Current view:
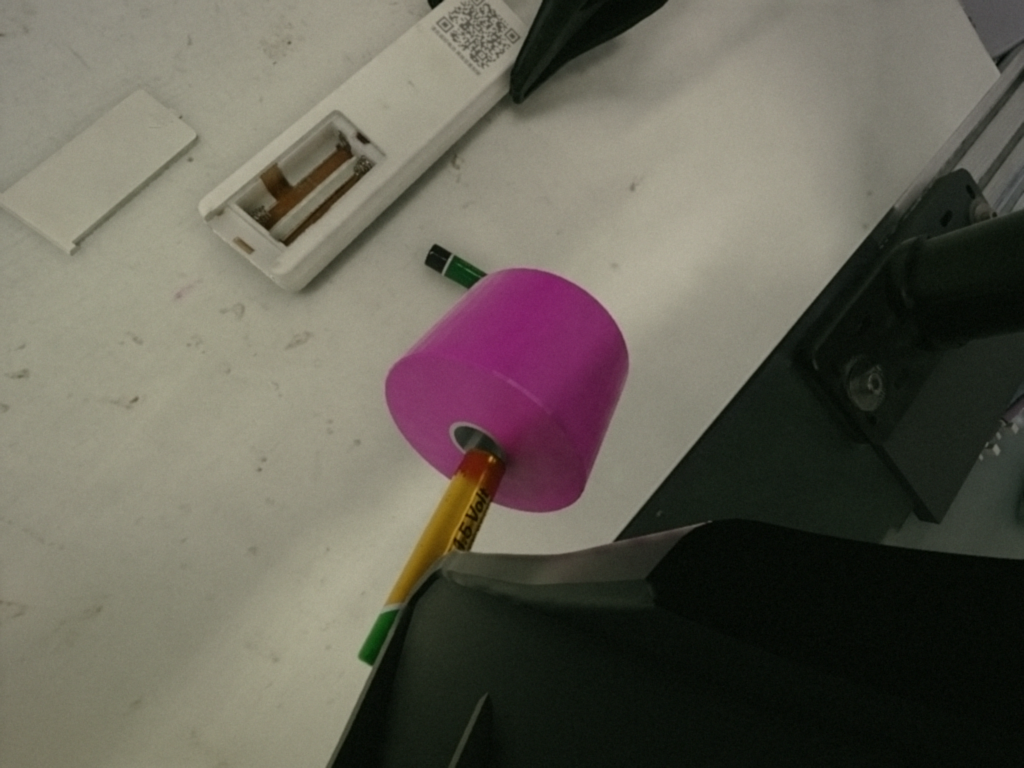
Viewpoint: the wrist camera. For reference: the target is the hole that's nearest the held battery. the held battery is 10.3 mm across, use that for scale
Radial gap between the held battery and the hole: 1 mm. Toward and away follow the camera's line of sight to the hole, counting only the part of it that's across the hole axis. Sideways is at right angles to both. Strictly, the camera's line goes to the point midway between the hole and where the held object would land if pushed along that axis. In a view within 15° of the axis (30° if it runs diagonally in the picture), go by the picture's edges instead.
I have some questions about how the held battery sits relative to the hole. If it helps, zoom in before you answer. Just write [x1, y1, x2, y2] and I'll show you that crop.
[370, 410, 560, 600]
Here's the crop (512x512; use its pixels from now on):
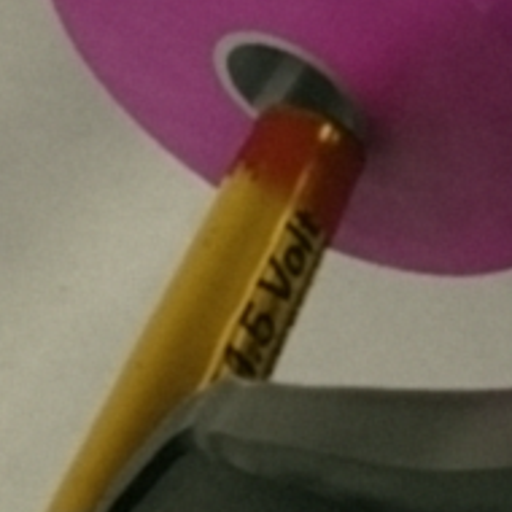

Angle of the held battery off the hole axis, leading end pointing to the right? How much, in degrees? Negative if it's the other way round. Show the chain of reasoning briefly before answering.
Leading end at (314, 136)
20 mm back along its center line: (207, 354)
If it were straight, that would be at (186, 342)
The difference has a component of 23.6 px to the right
At about 13.47 px/mm, that's 23.6 / 13.47 = 1.8 mm
Its back end leans asin(1.8 / 20) = 5° that way, so its leading end points to the left
=> -5

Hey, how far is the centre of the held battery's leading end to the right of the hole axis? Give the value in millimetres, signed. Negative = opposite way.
3.9

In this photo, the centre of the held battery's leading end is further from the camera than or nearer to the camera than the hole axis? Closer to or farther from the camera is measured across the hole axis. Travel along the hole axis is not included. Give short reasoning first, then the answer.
Leading end at (314, 136), hole at (288, 93)
Gap along the axis ≈ 1.2 mm
Pushed straight in, it lands at (320, 125)
Its miss has a component of 9.3 px further from the camera
Scale that way ≈ 5.64 px/mm
Offset = 9.3 / 5.64 = 1.6 mm
=> further

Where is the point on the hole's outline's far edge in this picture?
(270, 122)

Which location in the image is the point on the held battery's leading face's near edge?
(331, 111)

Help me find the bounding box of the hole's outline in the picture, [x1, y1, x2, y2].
[226, 42, 352, 141]

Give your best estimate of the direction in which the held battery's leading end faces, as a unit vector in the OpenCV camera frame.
[0.35, -0.68, 0.64]
